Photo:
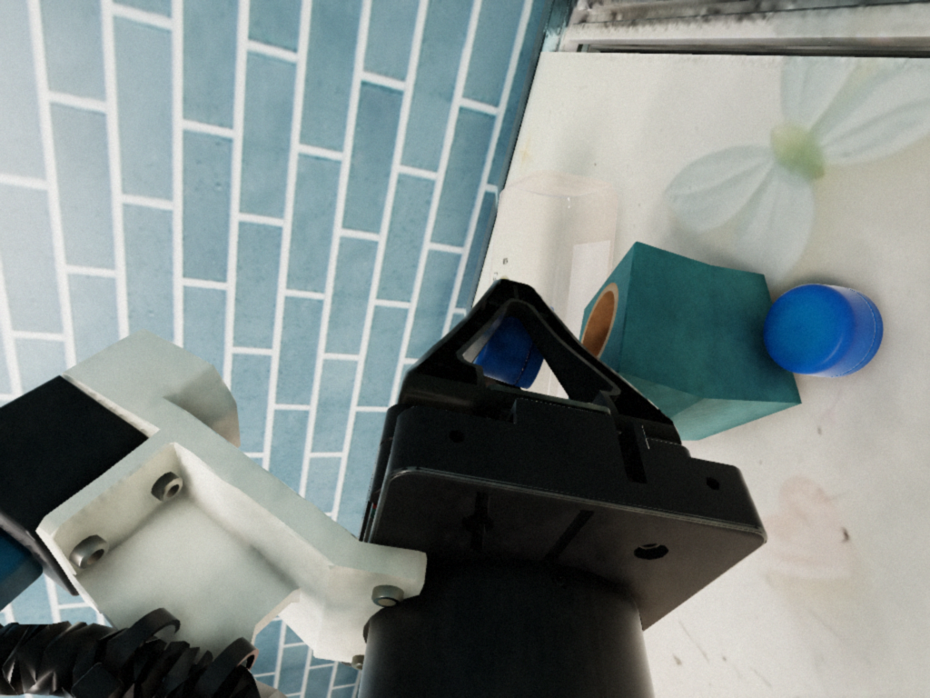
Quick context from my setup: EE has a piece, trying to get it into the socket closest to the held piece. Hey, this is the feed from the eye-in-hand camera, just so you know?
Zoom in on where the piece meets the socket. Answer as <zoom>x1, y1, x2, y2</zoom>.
<zoom>390, 200, 730, 540</zoom>
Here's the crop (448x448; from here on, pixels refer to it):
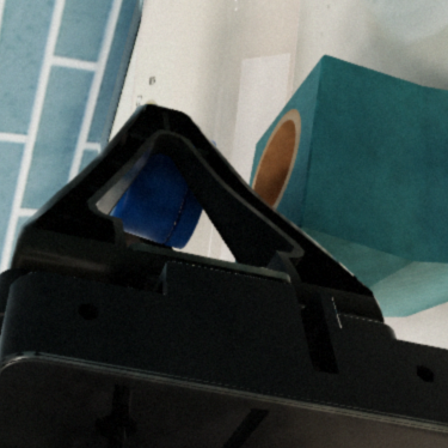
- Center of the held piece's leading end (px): [197, 195]
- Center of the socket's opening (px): [272, 170]
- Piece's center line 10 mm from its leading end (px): [161, 184]
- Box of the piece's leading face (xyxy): [178, 140, 217, 249]
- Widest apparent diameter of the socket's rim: 107 px
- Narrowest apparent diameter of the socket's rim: 28 px
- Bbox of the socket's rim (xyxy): [251, 119, 295, 221]
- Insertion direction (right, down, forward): [0.95, 0.30, 0.03]
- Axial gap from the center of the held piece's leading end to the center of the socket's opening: 23.0 mm
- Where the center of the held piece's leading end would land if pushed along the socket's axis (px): [278, 220]
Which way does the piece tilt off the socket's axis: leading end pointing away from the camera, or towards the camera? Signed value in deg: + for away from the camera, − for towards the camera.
0.0
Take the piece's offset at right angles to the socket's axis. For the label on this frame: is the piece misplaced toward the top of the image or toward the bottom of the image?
Bottom
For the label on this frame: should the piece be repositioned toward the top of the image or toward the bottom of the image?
Top
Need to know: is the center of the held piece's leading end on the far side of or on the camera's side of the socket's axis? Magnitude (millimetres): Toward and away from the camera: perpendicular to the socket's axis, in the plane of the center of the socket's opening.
Camera's side, 21.7 mm
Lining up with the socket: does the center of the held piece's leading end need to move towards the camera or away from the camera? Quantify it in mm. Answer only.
Away, 21.7 mm
